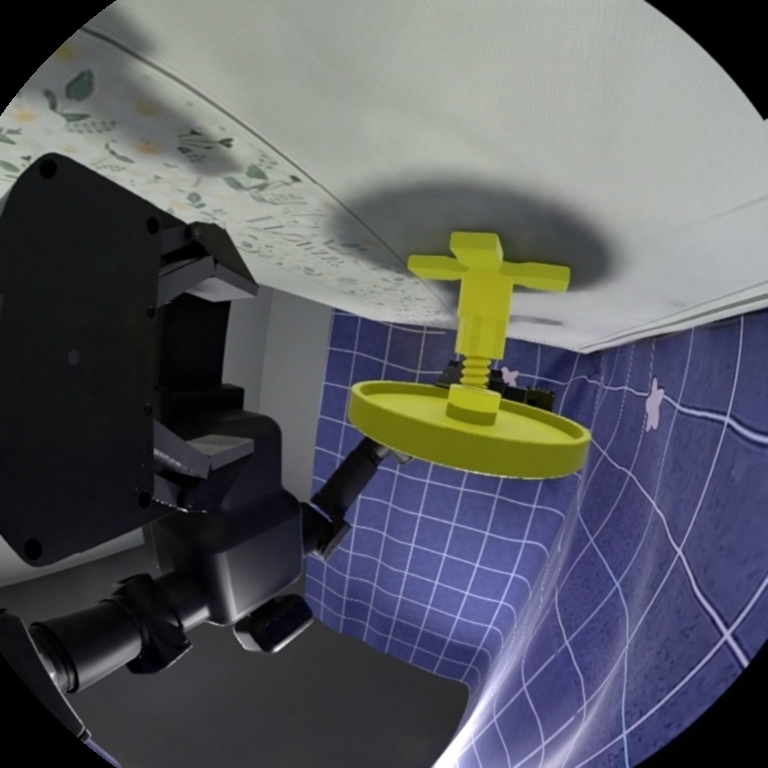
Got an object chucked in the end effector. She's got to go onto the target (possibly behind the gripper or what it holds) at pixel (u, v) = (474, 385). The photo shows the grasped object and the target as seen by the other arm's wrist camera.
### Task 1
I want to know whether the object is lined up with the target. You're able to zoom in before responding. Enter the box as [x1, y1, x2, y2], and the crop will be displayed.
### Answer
[430, 350, 530, 450]
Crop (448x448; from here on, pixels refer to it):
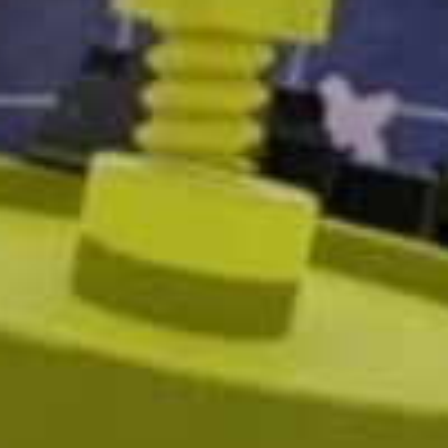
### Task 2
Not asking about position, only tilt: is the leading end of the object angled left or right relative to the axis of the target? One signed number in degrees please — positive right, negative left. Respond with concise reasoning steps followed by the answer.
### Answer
Leading end at [206, 177]
30 mm back along its center line: [172, 340]
If it were straight, that would be at [176, 341]
The difference has a component of 4.4 px left
At about 5.5 px/mm, that's 4.4 / 5.5 = 0.8 mm
Its tail end leans asin(0.8 / 30) = 2° that way, so its leading end points right
Answer: 2
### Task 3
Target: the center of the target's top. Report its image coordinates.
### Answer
[199, 159]
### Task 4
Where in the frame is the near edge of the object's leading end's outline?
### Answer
[204, 188]
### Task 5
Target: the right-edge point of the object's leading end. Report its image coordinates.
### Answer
[318, 199]
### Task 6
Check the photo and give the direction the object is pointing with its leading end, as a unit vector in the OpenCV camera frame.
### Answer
[0.16, -0.98, -0.13]
